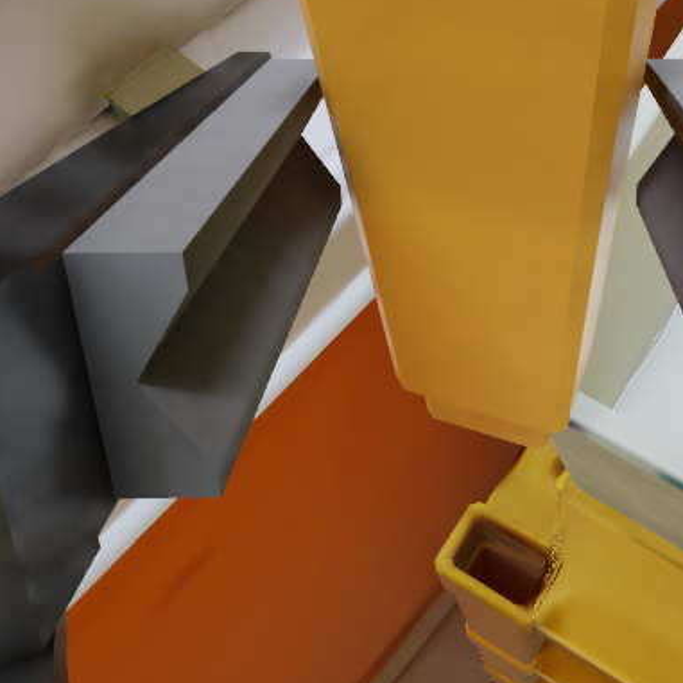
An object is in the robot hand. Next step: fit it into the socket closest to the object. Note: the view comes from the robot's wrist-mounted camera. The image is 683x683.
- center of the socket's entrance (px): [499, 561]
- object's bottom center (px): [496, 398]
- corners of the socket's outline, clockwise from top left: [477, 516], [549, 560], [522, 609], [448, 563]
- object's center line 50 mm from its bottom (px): [493, 282]
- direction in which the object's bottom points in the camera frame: [-0.01, 0.50, 0.87]
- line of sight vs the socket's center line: 10.9 deg
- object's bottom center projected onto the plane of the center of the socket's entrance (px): [507, 528]
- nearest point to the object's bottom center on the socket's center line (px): [483, 447]
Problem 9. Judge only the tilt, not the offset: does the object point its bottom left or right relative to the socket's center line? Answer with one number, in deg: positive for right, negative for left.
-1.2
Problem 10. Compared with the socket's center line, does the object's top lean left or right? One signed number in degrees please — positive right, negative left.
1.2
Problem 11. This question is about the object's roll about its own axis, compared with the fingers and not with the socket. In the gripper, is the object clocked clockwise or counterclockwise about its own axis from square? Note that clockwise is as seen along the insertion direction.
clockwise
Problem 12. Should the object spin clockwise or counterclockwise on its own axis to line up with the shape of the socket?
clockwise
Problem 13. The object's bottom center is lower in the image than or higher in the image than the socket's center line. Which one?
higher
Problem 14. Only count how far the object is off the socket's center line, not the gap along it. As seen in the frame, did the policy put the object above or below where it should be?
Above
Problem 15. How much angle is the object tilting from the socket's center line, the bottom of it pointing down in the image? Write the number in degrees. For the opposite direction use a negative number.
1.5
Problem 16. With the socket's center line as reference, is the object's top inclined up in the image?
yes
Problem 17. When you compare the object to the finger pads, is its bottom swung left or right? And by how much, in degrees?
right, 0.7 deg
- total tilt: 1.9 deg
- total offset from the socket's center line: 10.8 mm
